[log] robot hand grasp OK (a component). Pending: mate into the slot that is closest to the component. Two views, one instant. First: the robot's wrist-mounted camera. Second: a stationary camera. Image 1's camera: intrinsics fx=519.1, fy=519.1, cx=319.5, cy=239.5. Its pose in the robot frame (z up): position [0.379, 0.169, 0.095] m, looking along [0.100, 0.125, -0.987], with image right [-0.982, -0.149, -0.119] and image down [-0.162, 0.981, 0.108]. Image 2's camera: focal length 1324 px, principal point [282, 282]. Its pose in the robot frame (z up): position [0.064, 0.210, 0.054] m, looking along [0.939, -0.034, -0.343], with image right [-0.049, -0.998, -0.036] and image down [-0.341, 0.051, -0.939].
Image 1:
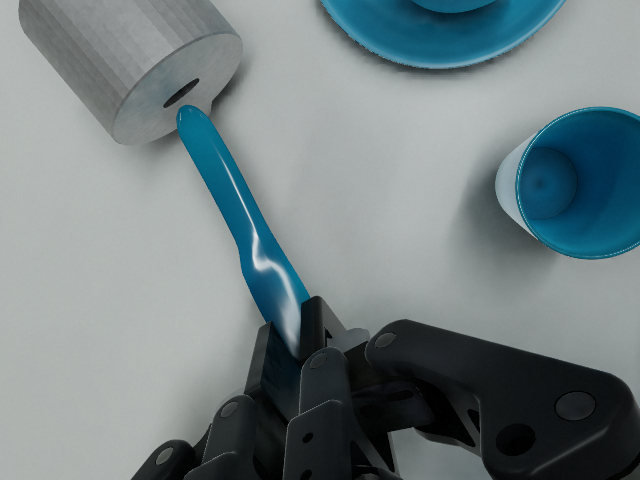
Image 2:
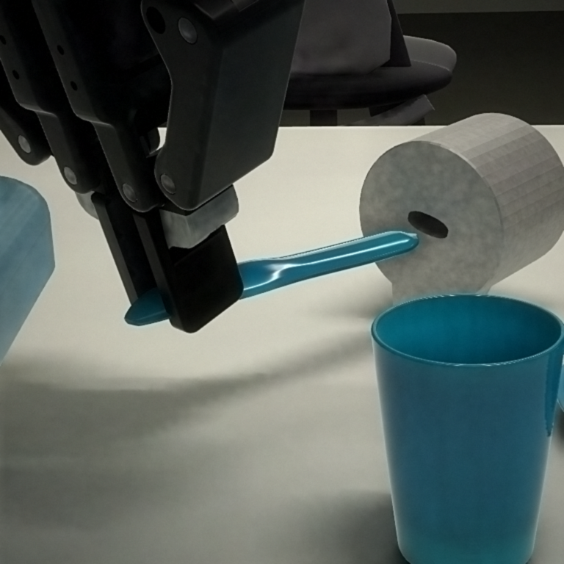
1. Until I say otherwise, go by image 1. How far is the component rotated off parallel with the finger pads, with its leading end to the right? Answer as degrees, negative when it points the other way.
2
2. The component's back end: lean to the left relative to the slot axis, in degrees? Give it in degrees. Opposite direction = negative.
12
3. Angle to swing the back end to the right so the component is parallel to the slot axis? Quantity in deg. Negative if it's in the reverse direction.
12
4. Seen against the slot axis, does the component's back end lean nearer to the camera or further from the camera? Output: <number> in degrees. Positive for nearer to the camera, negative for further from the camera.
1
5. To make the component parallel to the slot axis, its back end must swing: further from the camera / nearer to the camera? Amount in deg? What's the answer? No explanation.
1 degree further
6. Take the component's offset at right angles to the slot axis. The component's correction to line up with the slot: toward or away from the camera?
Toward
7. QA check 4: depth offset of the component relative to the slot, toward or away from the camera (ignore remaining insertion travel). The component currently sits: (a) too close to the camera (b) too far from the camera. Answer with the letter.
b
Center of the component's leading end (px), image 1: [183, 106]
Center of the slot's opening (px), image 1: [181, 93]
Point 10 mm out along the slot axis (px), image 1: [201, 116]
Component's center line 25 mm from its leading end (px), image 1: [219, 173]
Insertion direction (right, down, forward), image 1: [-0.64, -0.77, -0.01]
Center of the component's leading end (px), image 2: [415, 236]
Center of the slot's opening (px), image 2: [427, 224]
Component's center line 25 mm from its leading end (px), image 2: [355, 252]
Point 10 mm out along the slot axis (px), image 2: [409, 233]
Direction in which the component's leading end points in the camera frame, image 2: [0.76, -0.20, 0.61]
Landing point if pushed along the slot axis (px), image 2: [419, 234]
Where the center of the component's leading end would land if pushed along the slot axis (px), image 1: [179, 101]
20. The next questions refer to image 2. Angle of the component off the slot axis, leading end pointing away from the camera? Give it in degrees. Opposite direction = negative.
-8
